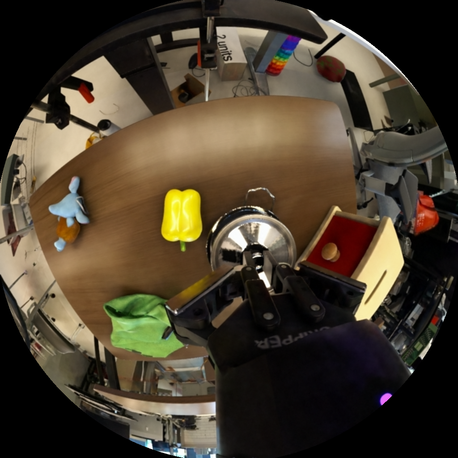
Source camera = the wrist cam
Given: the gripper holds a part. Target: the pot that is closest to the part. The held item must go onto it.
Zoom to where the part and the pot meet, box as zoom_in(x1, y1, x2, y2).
zoom_in(170, 170, 310, 310)
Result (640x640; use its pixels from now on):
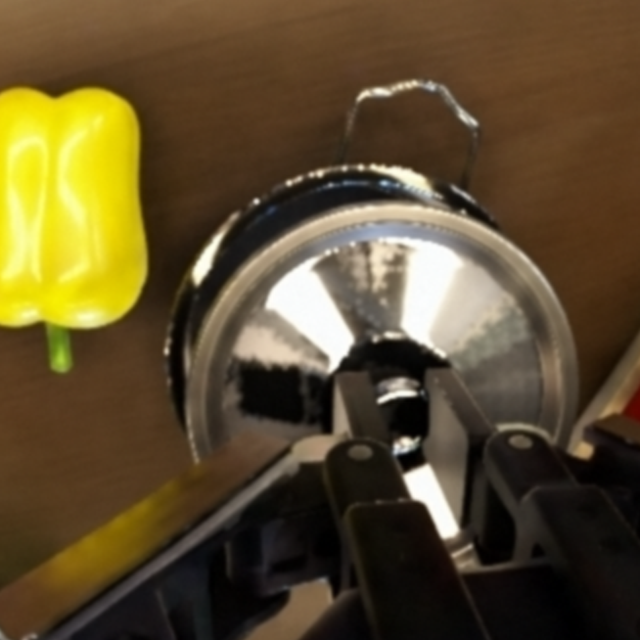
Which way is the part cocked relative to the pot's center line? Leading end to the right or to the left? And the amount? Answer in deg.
7.2° right
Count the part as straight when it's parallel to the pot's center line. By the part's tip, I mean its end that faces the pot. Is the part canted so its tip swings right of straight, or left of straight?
Right
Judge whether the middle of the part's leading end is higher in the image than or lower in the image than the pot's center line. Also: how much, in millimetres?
6.4 mm lower
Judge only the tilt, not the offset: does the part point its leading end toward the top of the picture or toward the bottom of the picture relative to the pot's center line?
Down
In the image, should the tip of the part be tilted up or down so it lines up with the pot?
up
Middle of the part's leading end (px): [388, 404]
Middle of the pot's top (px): [360, 358]
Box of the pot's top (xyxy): [164, 164, 534, 520]
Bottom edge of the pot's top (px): [351, 519]
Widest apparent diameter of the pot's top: 380 px
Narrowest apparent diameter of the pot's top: 340 px
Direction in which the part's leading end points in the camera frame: [-0.02, -0.07, 1.00]
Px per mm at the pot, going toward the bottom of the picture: 3.6
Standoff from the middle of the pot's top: 14.9 mm
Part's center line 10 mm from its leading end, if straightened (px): [401, 422]
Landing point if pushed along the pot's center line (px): [372, 379]
